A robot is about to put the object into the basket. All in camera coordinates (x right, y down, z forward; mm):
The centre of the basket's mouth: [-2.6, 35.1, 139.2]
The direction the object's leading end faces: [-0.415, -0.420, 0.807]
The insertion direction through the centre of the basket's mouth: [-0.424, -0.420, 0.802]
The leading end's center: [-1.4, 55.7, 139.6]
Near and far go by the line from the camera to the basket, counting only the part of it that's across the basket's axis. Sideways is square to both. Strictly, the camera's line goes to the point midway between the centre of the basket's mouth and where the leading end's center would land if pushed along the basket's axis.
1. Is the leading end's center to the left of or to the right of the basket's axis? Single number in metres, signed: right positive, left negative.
-0.0095
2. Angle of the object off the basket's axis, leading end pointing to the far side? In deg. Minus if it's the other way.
0
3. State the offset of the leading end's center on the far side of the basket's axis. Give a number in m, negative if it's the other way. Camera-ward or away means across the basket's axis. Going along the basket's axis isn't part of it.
0.0161
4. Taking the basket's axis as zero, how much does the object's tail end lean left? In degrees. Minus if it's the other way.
0
